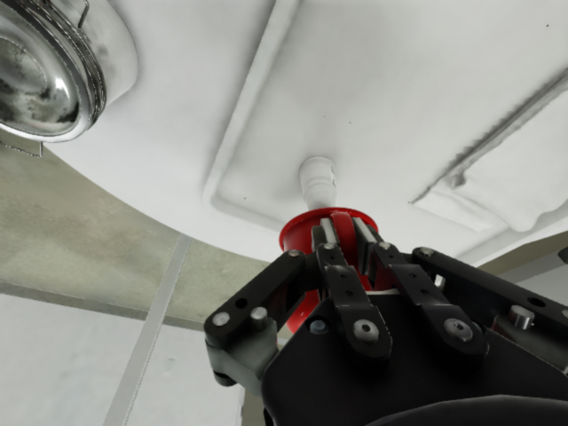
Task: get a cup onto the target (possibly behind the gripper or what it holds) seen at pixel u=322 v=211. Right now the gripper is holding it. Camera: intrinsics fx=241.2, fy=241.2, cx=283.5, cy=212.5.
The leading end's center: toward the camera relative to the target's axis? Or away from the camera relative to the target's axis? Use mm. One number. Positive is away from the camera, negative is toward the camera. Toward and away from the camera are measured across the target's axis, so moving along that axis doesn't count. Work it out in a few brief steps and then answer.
Leading end at [327, 237], target at [322, 211]
Gap along the axis ≈ 35.0 mm
Pushed straight on, it lands at [323, 211]
Its miss has a component of 0.1 px toward the camera
Scale that way ≈ 0.66 px/mm
Offset = 0.1 / 0.66 = 0.2 mm
=> -0.2

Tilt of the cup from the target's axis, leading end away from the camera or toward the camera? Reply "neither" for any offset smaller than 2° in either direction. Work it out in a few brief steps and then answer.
Leading end at [327, 237]
10 mm back along its center line: [328, 246]
If it were straight, that would be at [328, 246]
The difference has a component of 0.4 px away from the camera
At about 0.64 px/mm, that's 0.4 / 0.64 = 0.6 mm
Its tail end leans asin(0.6 / 10) = 3° that way, so its leading end points toward the camera
=> Toward
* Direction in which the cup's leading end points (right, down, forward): [0.00, -0.76, 0.65]
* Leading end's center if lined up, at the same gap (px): [325, 238]
